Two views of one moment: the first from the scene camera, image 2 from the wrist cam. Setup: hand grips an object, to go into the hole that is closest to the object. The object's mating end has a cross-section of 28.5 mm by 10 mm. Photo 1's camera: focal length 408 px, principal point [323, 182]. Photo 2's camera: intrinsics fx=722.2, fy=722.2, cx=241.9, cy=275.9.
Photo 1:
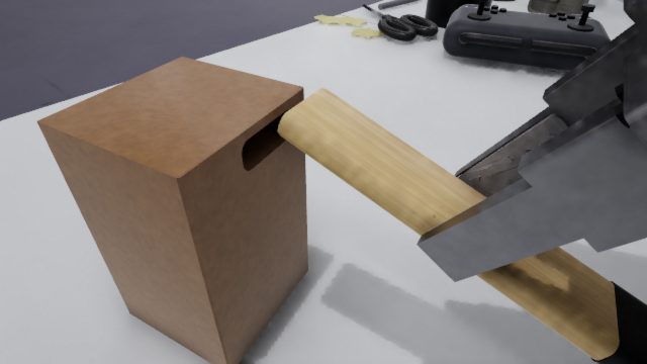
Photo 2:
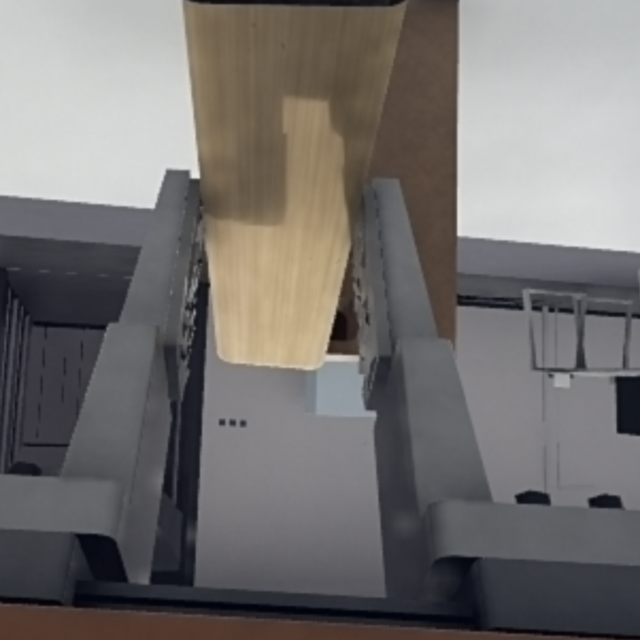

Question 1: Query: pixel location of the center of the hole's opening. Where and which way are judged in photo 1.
[269, 139]
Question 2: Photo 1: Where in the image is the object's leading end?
[300, 108]
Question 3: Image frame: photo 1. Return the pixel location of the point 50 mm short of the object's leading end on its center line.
[420, 191]
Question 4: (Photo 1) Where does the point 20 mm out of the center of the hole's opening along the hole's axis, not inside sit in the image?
[318, 154]
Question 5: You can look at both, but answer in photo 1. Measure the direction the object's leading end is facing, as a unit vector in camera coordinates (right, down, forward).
[-0.80, -0.58, 0.14]
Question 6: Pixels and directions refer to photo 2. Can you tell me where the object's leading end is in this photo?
[270, 350]
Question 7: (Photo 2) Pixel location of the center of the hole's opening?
[305, 317]
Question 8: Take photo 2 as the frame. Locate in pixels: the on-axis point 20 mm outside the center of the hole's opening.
[309, 311]
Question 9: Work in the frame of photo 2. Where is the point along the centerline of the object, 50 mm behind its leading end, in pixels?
[277, 254]
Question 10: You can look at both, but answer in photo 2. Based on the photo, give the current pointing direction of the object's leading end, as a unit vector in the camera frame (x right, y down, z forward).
[0.01, 0.49, 0.87]
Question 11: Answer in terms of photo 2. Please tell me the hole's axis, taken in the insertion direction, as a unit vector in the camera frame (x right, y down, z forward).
[0.04, 0.14, 0.99]
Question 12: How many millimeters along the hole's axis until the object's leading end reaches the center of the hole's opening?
7.4 mm
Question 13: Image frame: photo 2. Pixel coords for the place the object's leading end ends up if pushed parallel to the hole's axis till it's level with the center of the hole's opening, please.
[271, 351]
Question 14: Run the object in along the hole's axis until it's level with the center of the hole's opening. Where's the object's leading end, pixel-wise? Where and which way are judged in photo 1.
[282, 103]
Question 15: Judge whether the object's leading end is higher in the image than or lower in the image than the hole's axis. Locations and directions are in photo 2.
lower
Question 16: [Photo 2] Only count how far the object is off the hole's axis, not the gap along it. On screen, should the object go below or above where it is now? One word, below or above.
above
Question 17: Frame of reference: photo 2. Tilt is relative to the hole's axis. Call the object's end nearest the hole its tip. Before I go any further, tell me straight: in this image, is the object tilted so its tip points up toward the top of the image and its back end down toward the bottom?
No
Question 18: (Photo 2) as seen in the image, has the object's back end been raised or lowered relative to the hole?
it's been raised.
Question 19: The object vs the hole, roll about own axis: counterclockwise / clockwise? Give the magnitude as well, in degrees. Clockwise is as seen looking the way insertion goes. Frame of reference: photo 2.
clockwise, 2.1 deg
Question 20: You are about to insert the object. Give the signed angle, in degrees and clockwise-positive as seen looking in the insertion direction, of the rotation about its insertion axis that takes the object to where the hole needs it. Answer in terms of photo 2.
-2.1°
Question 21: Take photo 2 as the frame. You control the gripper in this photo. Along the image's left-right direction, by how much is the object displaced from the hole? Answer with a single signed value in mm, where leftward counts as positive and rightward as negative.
+9.7 mm
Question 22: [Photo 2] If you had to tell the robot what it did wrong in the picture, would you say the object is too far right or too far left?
I'd say it's too far left.
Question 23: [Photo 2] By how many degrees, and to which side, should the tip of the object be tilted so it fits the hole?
1.9° to the right
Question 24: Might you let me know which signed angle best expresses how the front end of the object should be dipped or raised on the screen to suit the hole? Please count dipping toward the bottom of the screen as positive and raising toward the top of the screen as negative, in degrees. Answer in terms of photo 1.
+17.9°
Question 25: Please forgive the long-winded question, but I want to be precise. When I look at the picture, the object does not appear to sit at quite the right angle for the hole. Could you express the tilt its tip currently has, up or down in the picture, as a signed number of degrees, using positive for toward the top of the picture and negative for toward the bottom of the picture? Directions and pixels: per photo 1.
+17.9°
